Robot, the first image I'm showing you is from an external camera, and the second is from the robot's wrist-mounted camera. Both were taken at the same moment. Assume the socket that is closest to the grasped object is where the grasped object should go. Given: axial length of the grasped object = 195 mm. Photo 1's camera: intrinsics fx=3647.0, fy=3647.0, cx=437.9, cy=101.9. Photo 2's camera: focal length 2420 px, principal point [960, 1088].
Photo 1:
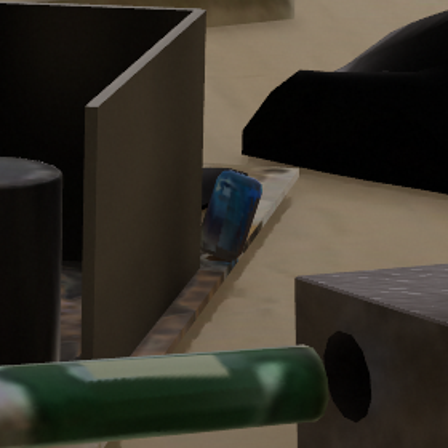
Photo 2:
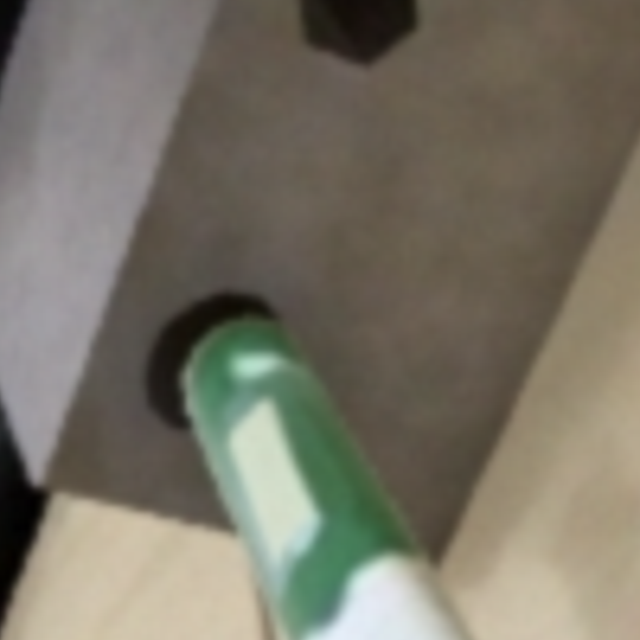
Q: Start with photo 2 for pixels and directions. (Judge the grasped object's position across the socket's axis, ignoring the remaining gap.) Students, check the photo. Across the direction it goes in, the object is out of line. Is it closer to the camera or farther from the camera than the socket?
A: Closer
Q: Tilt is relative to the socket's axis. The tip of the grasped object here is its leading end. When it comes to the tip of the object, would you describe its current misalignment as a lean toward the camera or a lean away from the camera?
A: Away
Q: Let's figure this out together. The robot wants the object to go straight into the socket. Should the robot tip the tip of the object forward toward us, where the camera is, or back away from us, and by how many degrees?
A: Forward toward us, 2 degrees.
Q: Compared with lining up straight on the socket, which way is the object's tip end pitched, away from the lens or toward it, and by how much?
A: Away from the lens, 2°
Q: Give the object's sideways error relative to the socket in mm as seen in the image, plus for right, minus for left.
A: +1.5 mm
